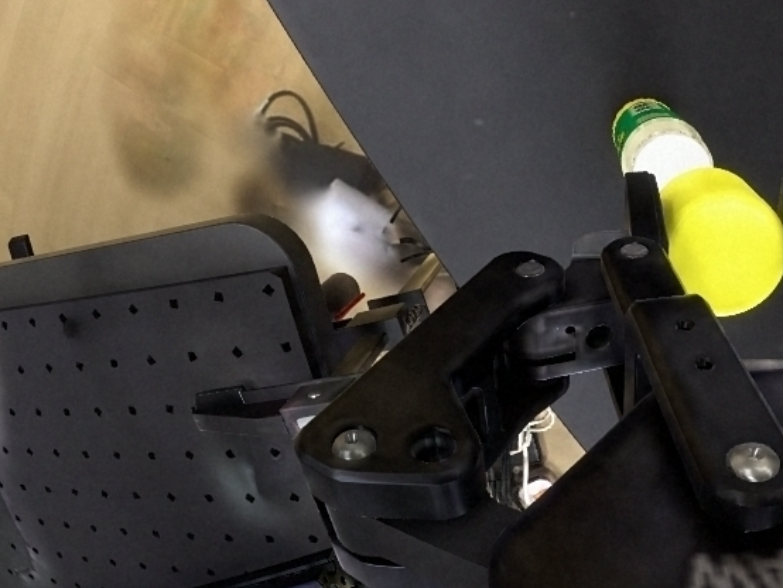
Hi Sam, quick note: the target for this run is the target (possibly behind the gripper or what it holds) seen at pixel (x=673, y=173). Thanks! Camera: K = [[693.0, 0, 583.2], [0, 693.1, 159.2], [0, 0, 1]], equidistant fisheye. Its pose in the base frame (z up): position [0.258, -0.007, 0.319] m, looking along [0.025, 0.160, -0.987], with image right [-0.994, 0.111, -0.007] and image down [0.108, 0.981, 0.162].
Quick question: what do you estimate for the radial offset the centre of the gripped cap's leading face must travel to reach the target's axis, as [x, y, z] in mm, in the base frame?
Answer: [4.3, -8.6, 0.0]

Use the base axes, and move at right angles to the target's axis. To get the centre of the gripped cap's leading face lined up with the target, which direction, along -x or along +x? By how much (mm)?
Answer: +x, 4.3 mm

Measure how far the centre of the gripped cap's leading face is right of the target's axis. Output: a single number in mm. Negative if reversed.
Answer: 5.2

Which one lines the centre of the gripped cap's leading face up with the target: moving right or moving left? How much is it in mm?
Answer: left, 5.2 mm

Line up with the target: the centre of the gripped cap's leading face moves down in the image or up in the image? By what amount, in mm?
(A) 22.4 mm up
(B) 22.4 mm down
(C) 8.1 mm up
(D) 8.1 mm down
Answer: C

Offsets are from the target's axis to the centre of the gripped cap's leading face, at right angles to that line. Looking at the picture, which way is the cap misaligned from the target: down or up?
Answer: Down

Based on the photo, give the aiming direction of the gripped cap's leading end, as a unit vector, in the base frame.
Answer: [0.00, -0.01, -1.00]

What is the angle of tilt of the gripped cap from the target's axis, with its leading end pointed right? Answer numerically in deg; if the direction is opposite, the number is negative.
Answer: 0

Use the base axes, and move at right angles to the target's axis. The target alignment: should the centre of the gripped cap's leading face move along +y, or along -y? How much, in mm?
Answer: -y, 8.6 mm
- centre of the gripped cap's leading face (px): [705, 223]
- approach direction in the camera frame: [0.01, -0.16, 0.99]

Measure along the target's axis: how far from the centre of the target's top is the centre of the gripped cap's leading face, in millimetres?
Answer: Can't tell exactly from nearly end-on: roughly 12 to 35 mm. A side view would settle it.
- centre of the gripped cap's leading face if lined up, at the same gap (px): [687, 194]
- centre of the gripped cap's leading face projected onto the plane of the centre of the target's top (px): [689, 199]
